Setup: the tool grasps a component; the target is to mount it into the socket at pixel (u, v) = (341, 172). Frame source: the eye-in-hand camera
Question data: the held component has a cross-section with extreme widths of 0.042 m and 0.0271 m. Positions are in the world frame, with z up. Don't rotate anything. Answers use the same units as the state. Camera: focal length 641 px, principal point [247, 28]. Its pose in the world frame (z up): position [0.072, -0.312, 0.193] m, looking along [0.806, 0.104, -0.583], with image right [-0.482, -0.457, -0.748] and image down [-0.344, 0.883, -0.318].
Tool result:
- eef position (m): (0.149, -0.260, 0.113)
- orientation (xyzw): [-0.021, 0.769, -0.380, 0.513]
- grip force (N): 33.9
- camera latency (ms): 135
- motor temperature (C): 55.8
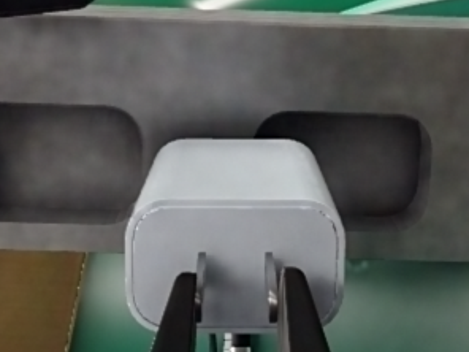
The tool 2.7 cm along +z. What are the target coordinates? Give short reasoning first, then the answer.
Now at (0.149, -0.260, 0.113)
Move by (0.000, 0.000, 0.027)
x: 0.149 + 0.000 = 0.149
y: -0.260 + 0.000 = -0.260
z: 0.113 + 0.027 = 0.140
Answer: (0.149, -0.260, 0.140)
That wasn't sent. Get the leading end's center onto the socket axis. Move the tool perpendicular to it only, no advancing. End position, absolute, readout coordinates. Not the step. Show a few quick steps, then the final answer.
Now at (0.149, -0.260, 0.113)
Move by (-0.013, -0.015, -0.020)
x: 0.149 - 0.013 = 0.136
y: -0.260 - 0.015 = -0.275
z: 0.113 - 0.020 = 0.093
Answer: (0.136, -0.275, 0.093)
